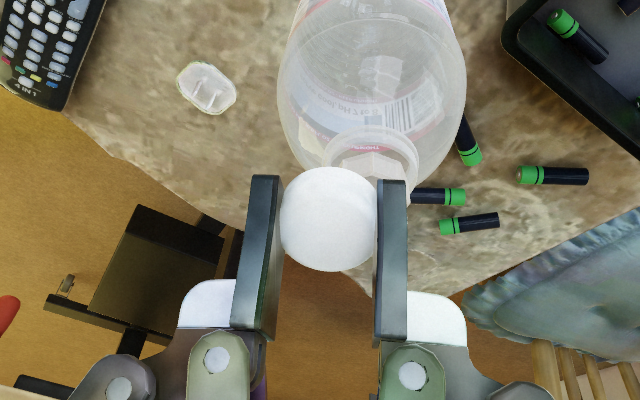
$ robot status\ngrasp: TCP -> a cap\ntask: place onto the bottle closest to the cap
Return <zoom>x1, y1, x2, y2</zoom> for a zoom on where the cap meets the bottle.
<zoom>190, 100, 470, 380</zoom>
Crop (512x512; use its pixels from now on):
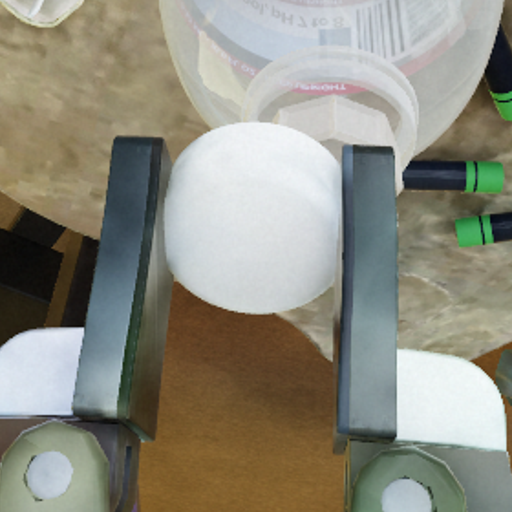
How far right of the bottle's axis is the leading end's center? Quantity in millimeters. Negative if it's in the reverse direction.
-10.2
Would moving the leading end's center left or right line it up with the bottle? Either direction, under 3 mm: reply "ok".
right
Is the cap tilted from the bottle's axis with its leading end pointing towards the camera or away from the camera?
away
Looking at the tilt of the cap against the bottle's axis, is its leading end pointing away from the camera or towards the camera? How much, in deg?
away, 11°
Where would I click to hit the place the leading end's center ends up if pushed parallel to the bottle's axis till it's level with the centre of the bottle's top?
[258, 186]
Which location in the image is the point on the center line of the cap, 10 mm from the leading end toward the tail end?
[252, 243]
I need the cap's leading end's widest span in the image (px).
184 px
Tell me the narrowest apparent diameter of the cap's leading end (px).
150 px
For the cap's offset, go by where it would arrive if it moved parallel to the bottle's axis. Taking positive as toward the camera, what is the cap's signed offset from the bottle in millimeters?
-0.8 mm
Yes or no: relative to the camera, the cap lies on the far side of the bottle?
Yes
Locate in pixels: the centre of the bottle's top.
[328, 184]
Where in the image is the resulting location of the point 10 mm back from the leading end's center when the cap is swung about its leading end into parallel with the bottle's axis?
[253, 254]
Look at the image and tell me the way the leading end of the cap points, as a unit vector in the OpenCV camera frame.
[0.09, -0.56, 0.82]
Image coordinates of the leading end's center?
[257, 201]
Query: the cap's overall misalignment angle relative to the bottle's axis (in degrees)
11°
